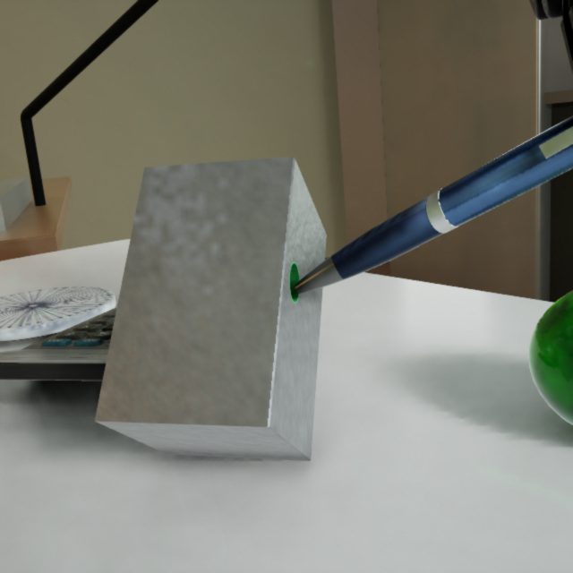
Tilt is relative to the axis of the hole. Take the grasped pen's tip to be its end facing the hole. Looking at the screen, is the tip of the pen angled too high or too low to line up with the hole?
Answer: Too low
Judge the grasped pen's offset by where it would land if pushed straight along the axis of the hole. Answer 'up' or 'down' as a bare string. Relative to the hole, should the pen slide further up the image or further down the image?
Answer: up
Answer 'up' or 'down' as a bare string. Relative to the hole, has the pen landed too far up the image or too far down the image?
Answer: down
